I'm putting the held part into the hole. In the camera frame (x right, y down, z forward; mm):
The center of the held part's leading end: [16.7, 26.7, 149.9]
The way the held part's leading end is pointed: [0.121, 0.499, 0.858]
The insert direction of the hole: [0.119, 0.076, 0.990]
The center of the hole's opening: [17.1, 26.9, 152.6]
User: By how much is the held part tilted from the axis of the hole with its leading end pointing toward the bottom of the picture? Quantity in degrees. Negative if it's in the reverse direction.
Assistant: 25.6

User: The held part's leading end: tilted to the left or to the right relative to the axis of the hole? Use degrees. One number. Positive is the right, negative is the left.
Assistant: 0.8

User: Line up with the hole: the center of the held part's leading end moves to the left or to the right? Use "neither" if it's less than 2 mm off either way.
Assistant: neither
